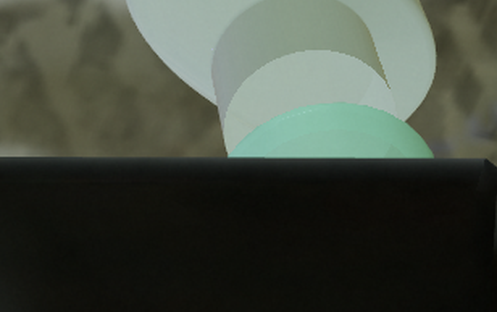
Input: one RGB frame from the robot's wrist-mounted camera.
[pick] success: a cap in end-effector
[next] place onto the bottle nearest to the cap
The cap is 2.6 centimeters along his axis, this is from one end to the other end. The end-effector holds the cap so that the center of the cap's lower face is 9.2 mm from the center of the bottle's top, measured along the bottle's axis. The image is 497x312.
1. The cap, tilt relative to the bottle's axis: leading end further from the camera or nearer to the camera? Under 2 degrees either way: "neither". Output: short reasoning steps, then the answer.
If it were straight, the cap would be seen about 34° from end-on
It's seen about 35° from end-on
Its back end leans 35 - 34 = 1° further from the camera, so its leading end points nearer to the camera
Answer: neither
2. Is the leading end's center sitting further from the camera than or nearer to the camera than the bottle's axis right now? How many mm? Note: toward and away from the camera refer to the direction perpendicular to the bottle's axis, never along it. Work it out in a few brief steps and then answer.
Leading end at (324, 198), bottle at (309, 126)
Gap along the axis ≈ 9.2 mm
Pushed straight on, it lands at (311, 151)
Its miss has a component of 24.2 px further from the camera
Scale that way ≈ 8.29 px/mm
Offset = 24.2 / 8.29 = 2.9 mm
Answer: 2.9 mm further
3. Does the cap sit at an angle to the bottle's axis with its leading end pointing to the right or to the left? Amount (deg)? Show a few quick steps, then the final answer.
Leading end at (324, 198)
10 mm back along its center line: (340, 257)
If it were straight, that would be at (339, 255)
The difference has a component of 0.2 px to the right
At about 10.8 px/mm, that's 0.2 / 10.8 = 0.0 mm
Its back end leans asin(0.0 / 10) = 0° that way
Answer: 0 degrees
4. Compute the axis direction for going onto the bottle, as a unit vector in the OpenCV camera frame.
[0.02, -0.55, 0.83]
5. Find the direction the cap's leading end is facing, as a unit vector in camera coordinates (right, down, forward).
[0.01, -0.57, 0.82]
